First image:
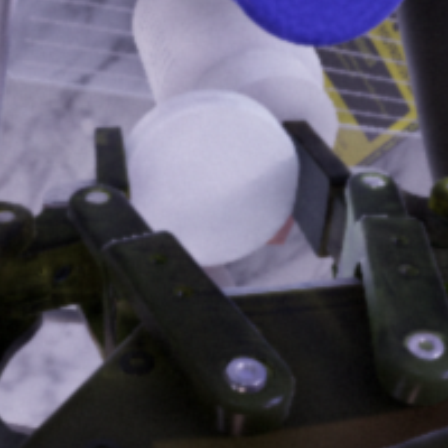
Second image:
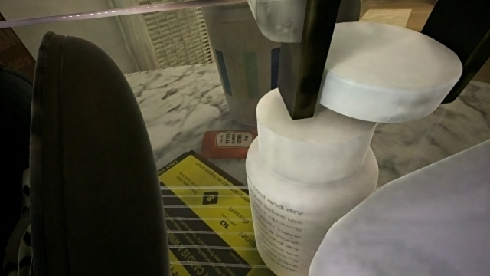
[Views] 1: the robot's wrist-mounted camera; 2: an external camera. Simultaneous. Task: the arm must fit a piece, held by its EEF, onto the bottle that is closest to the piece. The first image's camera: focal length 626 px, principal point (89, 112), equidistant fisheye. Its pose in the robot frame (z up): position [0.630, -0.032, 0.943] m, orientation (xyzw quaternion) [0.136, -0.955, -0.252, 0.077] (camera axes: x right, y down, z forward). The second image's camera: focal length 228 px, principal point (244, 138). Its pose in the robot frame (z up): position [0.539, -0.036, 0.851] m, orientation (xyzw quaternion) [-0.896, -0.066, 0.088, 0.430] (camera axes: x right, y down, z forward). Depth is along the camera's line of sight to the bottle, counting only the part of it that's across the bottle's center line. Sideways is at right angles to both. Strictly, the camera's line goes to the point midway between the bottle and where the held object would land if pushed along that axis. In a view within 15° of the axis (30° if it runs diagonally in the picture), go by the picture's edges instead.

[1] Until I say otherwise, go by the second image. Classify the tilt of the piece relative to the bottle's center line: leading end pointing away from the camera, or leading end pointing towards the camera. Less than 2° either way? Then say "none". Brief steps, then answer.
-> Leading end at (363, 79)
10 mm back along its center line: (374, 52)
If it were straight, that would be at (370, 50)
The difference has a component of 1.1 px towards the camera
At about 1.02 px/mm, that's 1.1 / 1.02 = 1.1 mm
Its rear end leans asin(1.1 / 10) = 6° that way, so its leading end points away from the camera
Answer: Away
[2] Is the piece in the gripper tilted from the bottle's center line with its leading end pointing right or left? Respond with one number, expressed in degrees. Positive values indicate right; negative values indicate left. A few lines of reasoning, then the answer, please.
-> Leading end at (363, 79)
10 mm back along its center line: (374, 52)
If it were straight, that would be at (370, 50)
The difference has a component of 4.3 px right
At about 3.4 px/mm, that's 4.3 / 3.4 = 1.3 mm
Its rear end leans asin(1.3 / 10) = 7° that way, so its leading end points left
Answer: -7
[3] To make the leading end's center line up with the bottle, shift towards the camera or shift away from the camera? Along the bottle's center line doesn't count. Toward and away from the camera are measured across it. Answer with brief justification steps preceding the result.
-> The second image: leading end at (363, 79), bottle at (313, 106)
The first image: leading end at (204, 171), bottle at (270, 141)
Let g be the gap along the axis, d the offset away from the second image's camera, and s the offset to the right in the second image
s ≈ 15.0 mm
In the second image it looks 10.5 mm out along the axis: 0.86 g + 0.51 d - 0.05 s = 10.5
In the first image it looks -19.1 mm across the axis (right is positive): -0.88 d - 0.47 s = -19.1
Solving: g = 5.0 mm, d = 13.7 mm
Answer: Towards
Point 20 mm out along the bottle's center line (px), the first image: (295, 184)
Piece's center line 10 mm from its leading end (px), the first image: (212, 189)
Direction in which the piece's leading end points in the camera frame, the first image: [-0.02, -0.36, 0.93]
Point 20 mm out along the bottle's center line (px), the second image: (319, 48)
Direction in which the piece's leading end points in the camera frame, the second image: [0.02, 0.69, 0.73]
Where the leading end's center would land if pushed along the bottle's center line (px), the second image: (360, 92)
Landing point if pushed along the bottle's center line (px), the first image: (200, 160)
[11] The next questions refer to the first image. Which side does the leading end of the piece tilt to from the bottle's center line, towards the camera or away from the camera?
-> Away
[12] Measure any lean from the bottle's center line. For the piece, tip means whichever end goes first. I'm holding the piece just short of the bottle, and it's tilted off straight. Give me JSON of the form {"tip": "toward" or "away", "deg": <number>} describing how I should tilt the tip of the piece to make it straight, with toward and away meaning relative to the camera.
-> {"tip": "toward", "deg": 10}
